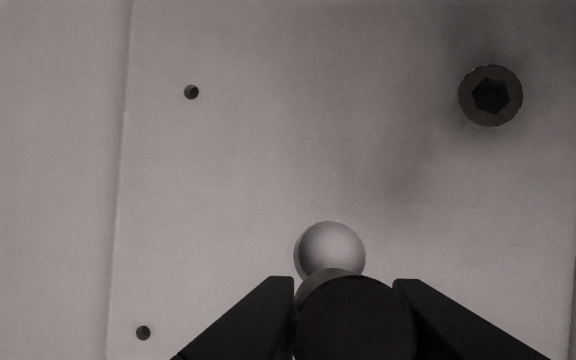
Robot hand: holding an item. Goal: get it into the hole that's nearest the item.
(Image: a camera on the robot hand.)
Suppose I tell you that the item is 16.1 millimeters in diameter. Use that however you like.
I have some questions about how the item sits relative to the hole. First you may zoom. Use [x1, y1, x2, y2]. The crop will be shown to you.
[220, 130, 450, 360]
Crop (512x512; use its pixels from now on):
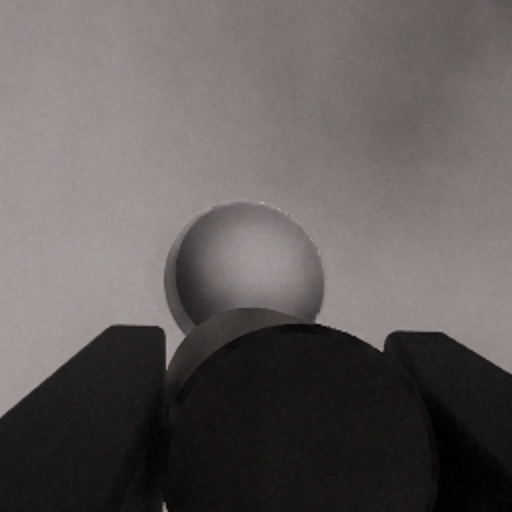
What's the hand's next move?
Swing the item's rear end 8.9° left and 5.9° down in the image, pivoting on its leading end. Shift the item 3.4 mm left and 7.7 mm up in the image. Then push it straight in.
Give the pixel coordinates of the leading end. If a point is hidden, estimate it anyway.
[252, 397]
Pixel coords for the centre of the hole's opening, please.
[243, 281]
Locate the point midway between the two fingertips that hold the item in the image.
[249, 397]
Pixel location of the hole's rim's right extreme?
[324, 282]
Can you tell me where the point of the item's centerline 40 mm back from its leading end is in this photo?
[287, 447]
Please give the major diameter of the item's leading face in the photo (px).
181 px
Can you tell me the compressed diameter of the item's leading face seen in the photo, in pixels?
177 px
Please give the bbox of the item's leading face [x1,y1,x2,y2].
[162, 307, 341, 488]
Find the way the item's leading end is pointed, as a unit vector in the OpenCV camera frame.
[0.01, 0.11, 0.99]
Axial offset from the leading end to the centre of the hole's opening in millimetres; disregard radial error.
Hard to tell when looking along the axis: probably 13 to 30 mm. A side view would help.
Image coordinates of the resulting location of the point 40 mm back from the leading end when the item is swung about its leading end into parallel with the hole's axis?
[189, 510]
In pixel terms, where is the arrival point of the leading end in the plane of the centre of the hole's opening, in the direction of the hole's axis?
[275, 354]
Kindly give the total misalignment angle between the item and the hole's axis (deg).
10.7°
